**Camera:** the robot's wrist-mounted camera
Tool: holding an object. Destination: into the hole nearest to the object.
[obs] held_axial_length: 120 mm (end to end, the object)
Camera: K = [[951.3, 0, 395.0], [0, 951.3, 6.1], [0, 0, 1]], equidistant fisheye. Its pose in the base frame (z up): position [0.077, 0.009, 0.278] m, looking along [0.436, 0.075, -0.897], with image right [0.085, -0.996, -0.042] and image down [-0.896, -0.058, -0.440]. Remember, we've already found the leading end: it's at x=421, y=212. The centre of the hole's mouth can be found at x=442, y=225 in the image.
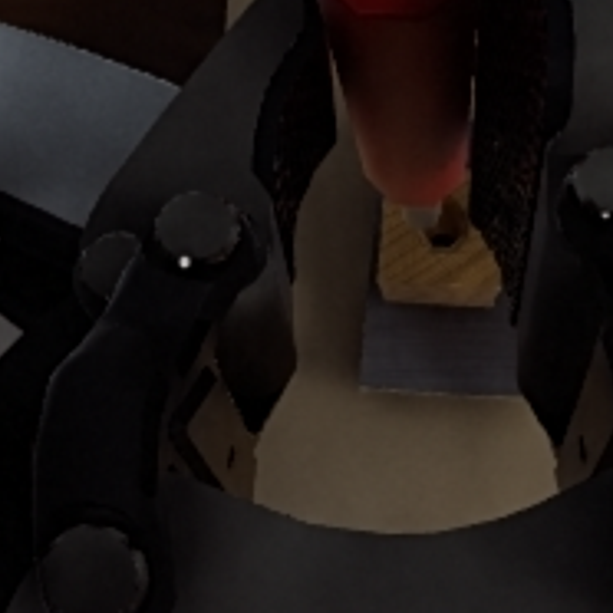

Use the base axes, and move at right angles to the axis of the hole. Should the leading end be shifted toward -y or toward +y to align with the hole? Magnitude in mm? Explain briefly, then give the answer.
Move to the right ≈ 5.0 mm, along [0.09, -1.00, 0.00]
Move toward the bottom of the picture ≈ -2.3 mm, along [-1.00, -0.09, 0.00]
y: 5.0 × -1.0 + -2.3 × -0.09 = -4.8 mm
Final answer: -y, 4.8 mm

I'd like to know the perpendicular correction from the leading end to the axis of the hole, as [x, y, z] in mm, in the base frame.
[2.7, -4.8, 0.0]

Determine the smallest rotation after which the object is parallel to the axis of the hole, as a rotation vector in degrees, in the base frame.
[0, 0, 0]

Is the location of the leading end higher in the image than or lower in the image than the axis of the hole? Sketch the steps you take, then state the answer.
Leading end at x=421, y=212, hole at x=442, y=225
Gap along the axis ≈ 23.6 mm
Pushed straight in, it lands at x=422, y=234
Its miss has a component of 9.0 px toward the bottom of the picture
Scale that way ≈ 3.92 px/mm
Offset = 9.0 / 3.92 = 2.3 mm
Final answer: Lower

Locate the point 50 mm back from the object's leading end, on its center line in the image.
x=414, y=143

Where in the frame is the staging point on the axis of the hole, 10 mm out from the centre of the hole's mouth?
x=442, y=215

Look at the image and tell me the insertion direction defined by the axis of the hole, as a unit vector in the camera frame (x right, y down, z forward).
[0.04, 0.44, 0.90]
